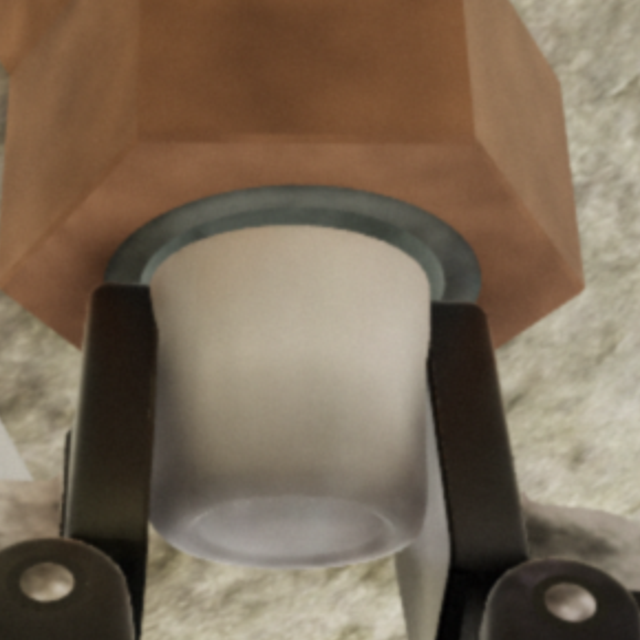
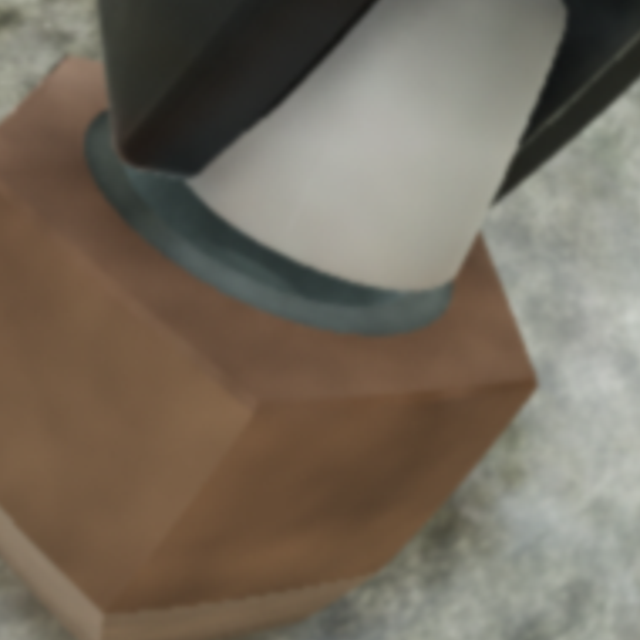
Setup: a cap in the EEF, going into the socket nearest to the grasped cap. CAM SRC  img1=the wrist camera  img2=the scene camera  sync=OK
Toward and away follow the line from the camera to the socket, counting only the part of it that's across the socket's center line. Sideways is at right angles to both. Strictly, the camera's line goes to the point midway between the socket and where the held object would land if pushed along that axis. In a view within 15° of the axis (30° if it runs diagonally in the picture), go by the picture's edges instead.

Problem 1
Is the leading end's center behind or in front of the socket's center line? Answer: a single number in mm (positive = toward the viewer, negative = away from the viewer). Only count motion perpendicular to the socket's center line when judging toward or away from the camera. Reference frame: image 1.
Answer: 4.9
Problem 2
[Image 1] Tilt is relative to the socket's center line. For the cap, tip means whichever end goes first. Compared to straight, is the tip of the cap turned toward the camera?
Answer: Yes
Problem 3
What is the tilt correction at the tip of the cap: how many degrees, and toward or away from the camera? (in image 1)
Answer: 5° away from the camera
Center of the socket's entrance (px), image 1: [291, 291]
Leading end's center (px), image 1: [288, 290]
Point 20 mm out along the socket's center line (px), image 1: [296, 477]
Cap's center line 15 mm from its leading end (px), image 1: [289, 437]
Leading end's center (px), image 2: [319, 207]
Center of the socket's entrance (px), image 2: [276, 201]
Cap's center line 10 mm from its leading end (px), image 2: [366, 101]
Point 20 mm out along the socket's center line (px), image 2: [370, 1]
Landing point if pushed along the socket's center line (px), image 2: [305, 233]
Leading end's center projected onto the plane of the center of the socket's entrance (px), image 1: [288, 265]
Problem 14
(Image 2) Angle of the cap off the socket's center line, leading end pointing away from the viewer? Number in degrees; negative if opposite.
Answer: -4
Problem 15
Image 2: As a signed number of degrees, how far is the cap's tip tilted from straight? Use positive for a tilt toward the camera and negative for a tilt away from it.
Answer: +4°
